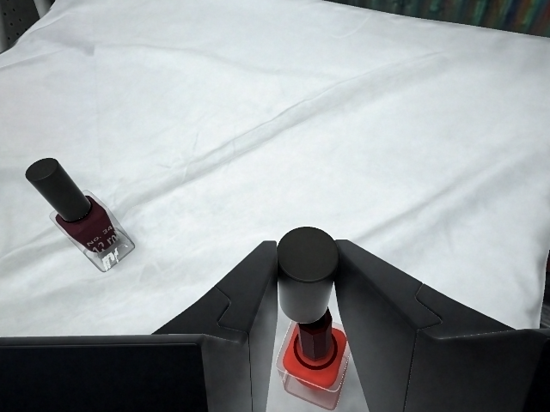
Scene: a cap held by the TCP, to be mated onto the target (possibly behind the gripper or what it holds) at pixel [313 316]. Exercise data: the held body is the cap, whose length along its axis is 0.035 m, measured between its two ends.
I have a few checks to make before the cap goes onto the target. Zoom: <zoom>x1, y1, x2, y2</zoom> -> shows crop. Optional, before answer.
<zoom>250, 220, 400, 370</zoom>
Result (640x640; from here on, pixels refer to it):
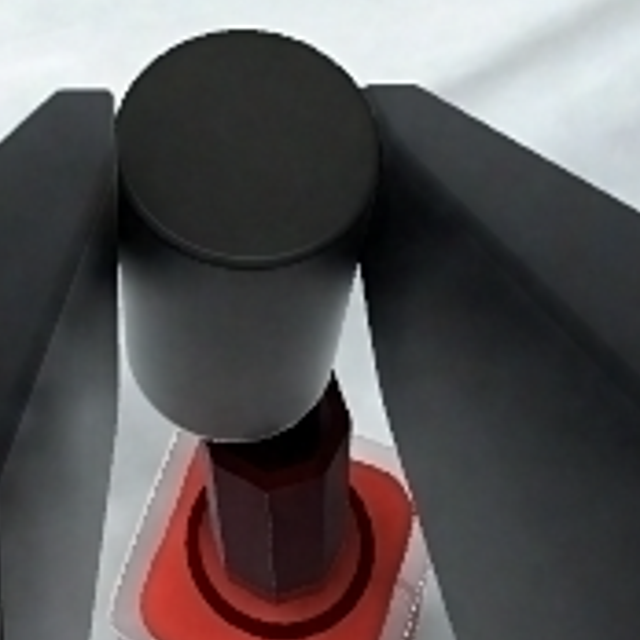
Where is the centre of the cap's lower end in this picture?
[229, 339]
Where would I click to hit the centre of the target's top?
[272, 414]
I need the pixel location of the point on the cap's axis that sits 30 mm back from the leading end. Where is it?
[243, 172]
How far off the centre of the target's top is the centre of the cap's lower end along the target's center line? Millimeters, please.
6 mm
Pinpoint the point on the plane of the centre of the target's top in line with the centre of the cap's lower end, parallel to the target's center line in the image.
[232, 370]
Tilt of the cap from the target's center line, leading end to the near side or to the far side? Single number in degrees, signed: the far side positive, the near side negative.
4
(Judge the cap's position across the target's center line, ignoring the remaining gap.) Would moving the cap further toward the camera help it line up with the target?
Yes
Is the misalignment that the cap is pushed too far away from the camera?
Yes
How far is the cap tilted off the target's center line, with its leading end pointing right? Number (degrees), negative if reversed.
-4
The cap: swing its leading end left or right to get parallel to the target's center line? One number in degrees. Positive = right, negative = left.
4
